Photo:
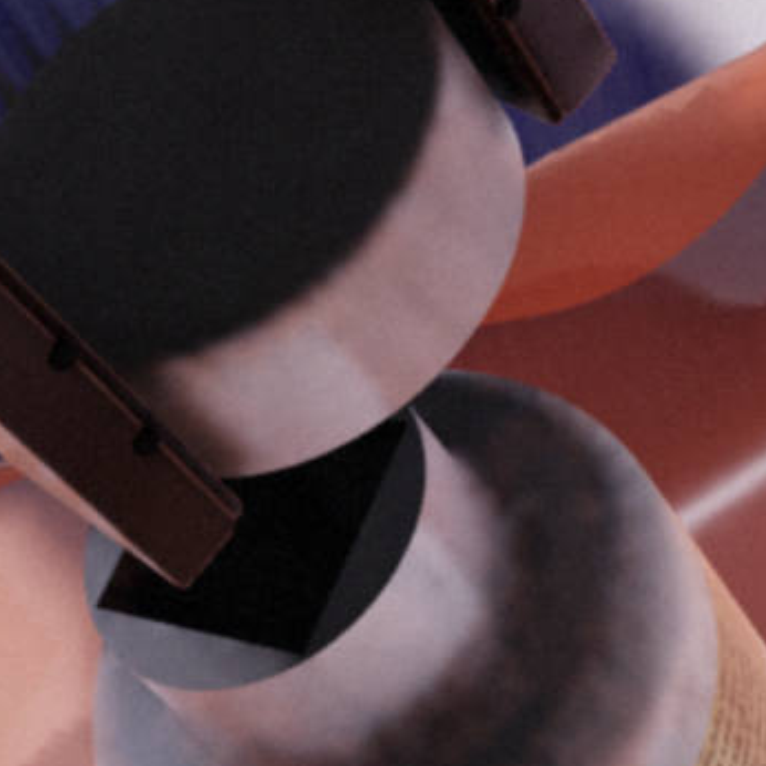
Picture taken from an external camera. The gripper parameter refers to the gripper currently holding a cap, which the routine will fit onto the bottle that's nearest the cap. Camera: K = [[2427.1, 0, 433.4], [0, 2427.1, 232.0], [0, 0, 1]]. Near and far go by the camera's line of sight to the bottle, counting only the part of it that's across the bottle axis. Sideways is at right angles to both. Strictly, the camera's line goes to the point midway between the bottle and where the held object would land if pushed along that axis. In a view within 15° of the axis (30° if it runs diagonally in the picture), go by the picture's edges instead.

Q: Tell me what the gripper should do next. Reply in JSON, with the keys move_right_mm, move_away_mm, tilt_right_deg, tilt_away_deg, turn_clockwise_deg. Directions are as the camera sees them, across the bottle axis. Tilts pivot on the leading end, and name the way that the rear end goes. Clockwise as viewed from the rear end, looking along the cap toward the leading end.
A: {"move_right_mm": -15.4, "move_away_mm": -1.3, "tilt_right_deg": 1, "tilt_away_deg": 0, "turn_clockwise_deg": 0}
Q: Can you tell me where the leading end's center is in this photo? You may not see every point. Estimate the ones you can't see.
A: (288, 253)
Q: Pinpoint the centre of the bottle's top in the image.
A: (251, 514)
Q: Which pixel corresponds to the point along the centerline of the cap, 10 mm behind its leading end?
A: (224, 175)
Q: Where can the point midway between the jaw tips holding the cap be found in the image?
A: (318, 272)
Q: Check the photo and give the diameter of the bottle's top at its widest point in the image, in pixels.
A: 387
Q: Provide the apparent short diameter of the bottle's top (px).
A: 281
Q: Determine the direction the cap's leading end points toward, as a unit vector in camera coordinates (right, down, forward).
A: [0.42, 0.57, 0.71]
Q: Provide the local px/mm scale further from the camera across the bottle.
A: 9.2
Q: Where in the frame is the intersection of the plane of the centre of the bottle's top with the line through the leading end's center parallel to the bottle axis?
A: (388, 380)
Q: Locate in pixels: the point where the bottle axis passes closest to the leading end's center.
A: (139, 394)
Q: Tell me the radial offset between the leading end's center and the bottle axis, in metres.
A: 0.0154
